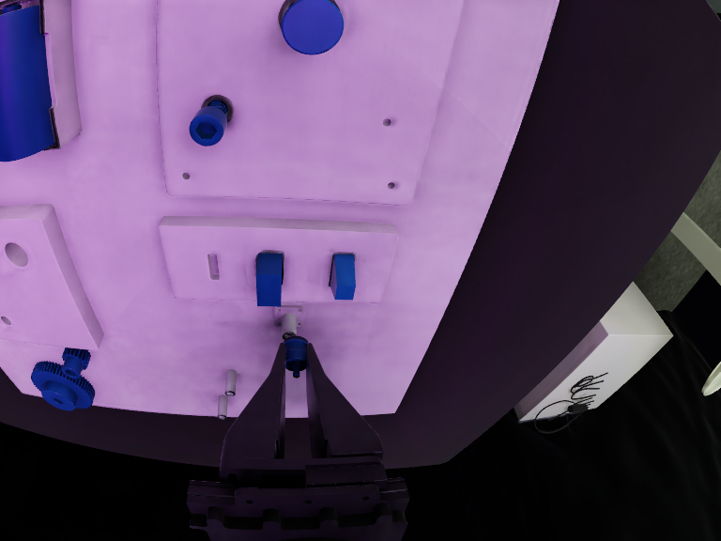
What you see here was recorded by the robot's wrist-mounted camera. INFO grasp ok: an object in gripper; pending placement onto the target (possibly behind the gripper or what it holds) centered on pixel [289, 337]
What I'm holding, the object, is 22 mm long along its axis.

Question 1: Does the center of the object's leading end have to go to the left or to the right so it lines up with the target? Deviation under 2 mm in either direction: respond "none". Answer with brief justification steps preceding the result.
Leading end at (295, 343), target at (289, 337)
Gap along the axis ≈ 8.4 mm
Pushed straight on, it lands at (295, 331)
Its miss has a component of 6.2 px to the right
Scale that way ≈ 1.74 px/mm
Offset = 6.2 / 1.74 = 3.6 mm
=> Left
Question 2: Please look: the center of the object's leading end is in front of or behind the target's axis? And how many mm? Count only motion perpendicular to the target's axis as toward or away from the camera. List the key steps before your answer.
Leading end at (295, 343), target at (289, 337)
Gap along the axis ≈ 8.4 mm
Pushed straight on, it lands at (295, 331)
Its miss has a component of 5.6 px toward the viewer
Scale that way ≈ 1.09 px/mm
Offset = 5.6 / 1.09 = 5.1 mm
=> 5.1 mm in front
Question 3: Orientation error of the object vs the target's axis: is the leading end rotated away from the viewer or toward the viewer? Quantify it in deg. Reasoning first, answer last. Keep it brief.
If it were straight, the object would be seen about 53° from end-on
It's seen about 53° from end-on
Its back end leans 53 - 53 = 0°
=> 0°
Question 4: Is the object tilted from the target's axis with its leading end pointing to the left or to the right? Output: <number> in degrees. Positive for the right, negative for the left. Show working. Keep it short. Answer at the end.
Leading end at (295, 343)
20 mm back along its center line: (296, 373)
If it were straight, that would be at (297, 373)
The difference has a component of 0.6 px to the left
At about 1.92 px/mm, that's 0.6 / 1.92 = 0.3 mm
Its back end leans asin(0.3 / 20) = 1° that way, so its leading end points to the right
=> 1
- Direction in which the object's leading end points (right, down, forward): [-0.13, -0.66, 0.74]
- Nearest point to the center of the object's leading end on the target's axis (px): (289, 348)
